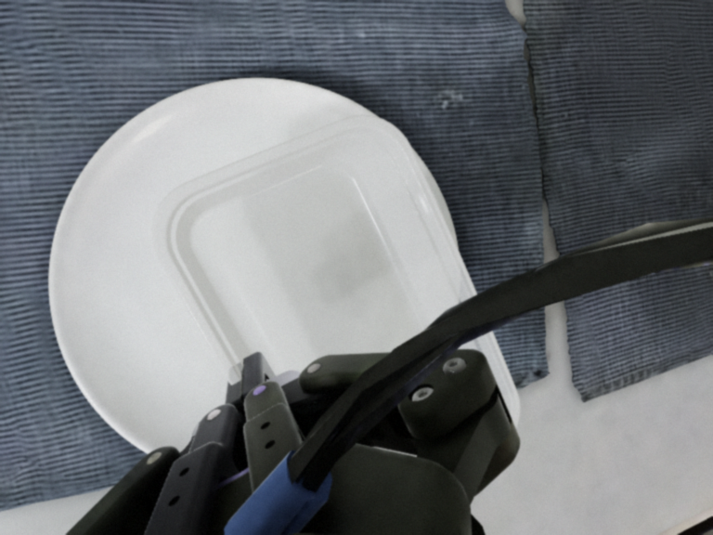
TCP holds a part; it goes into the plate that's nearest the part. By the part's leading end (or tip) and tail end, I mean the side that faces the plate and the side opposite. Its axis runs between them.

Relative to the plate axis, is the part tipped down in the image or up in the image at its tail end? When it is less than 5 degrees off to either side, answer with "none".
none
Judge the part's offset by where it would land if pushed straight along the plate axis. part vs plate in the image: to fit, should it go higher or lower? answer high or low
high
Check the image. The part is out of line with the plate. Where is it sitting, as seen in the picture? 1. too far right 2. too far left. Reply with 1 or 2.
1
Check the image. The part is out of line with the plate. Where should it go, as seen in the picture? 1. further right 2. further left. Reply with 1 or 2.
2
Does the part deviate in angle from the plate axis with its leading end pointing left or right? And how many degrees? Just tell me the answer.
1 degree left
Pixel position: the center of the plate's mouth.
(278, 284)
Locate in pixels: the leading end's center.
(329, 312)
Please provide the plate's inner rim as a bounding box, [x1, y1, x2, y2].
[57, 87, 450, 470]
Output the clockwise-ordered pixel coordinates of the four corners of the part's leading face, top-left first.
(182, 226), (339, 150), (448, 382), (320, 466)
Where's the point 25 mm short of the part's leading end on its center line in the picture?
(343, 323)
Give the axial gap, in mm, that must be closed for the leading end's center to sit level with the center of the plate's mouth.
Unclear when looking along the axis: about 1 to 24 mm. A look from the side would settle it.
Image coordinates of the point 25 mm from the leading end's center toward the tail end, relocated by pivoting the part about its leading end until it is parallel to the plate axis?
(342, 322)
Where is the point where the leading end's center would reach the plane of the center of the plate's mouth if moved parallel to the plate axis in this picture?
(326, 310)
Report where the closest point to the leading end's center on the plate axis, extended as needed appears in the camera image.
(279, 286)
